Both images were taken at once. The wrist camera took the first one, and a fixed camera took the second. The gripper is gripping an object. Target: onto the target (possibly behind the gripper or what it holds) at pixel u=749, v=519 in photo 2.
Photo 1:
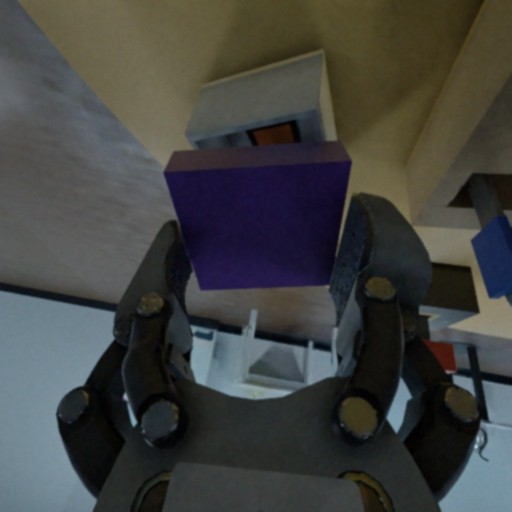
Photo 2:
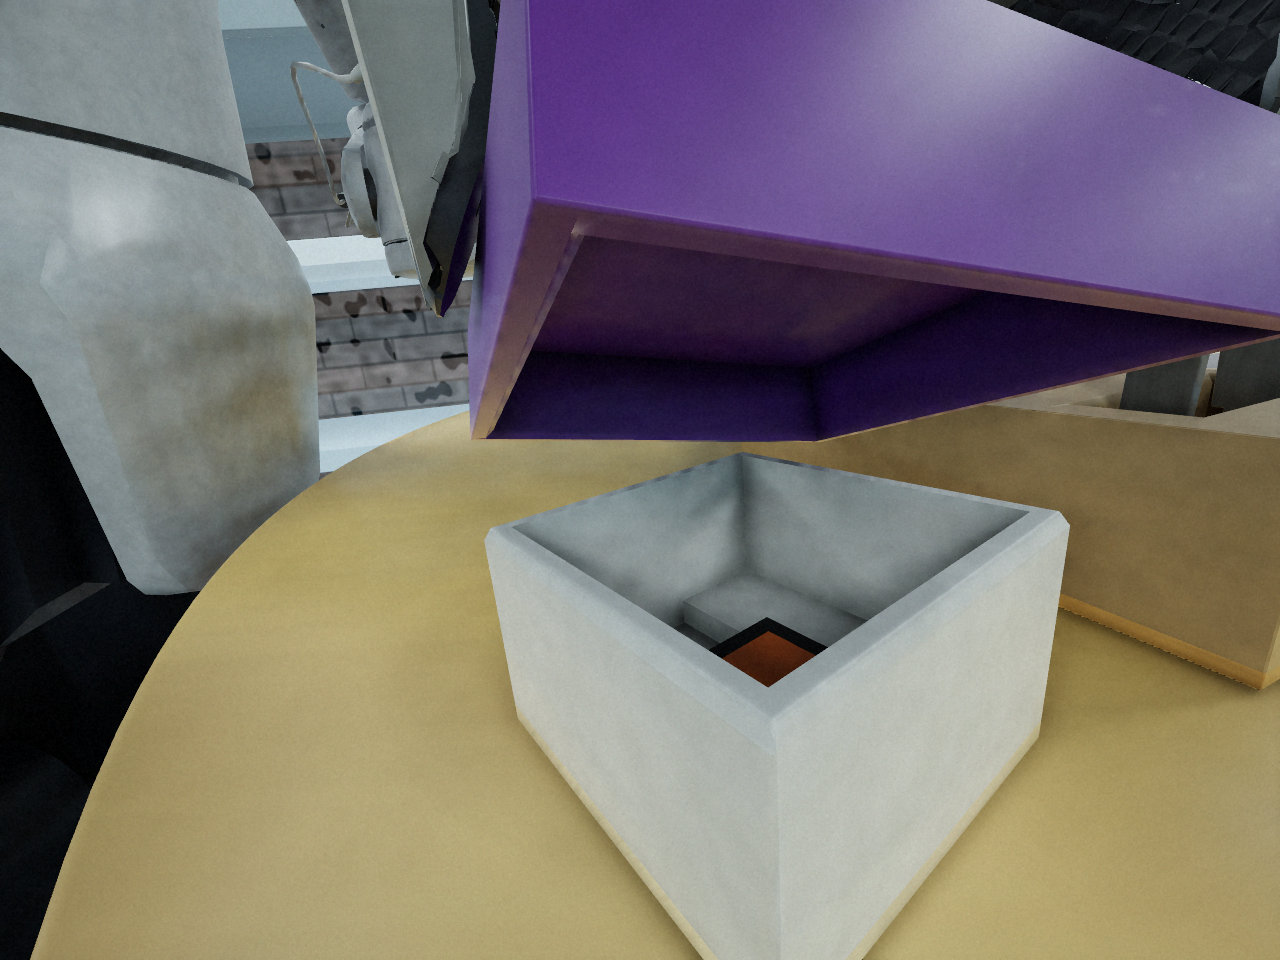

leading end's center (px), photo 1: [260, 214]
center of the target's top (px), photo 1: [267, 174]
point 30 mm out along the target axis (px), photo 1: [258, 227]
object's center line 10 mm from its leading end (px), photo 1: [261, 227]
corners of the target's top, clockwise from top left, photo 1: [183, 136], [318, 106], [337, 205], [237, 214]
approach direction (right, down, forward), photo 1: [0.15, -0.88, 0.45]
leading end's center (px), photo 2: [770, 401]
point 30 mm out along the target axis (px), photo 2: [741, 298]
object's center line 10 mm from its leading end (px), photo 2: [764, 319]
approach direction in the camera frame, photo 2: [0.09, 0.95, 0.29]
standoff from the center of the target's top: 18.0 mm
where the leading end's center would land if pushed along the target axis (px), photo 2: [773, 539]
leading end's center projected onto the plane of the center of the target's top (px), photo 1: [266, 184]

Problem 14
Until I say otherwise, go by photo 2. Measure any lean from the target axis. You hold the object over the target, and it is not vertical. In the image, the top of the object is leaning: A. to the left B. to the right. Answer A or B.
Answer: A

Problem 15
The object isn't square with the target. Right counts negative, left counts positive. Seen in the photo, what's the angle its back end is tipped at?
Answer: 2°

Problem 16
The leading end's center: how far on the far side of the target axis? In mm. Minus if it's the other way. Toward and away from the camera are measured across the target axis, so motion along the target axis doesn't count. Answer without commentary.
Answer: -7.0

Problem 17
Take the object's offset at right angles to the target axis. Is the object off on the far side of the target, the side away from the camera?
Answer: No

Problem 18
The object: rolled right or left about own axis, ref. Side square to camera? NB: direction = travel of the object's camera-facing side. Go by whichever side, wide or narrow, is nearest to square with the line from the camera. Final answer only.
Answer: right

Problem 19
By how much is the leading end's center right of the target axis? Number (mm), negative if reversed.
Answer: 3.0

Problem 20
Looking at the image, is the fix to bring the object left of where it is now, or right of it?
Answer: The fix is to bring it left.

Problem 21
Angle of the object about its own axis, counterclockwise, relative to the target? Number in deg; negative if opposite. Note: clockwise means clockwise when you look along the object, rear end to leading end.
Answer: -15

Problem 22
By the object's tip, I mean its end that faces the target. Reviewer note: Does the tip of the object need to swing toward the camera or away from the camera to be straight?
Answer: The tip needs to swing 21° away from the camera.

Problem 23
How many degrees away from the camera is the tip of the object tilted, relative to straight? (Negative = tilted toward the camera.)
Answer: -21°

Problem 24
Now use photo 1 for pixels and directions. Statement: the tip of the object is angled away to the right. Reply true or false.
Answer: false

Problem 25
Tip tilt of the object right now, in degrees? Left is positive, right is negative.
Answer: +6°

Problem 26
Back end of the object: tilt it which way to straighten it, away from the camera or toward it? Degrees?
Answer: Away from the camera, 20°

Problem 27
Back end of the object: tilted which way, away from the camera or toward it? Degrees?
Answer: Toward the camera, 20°
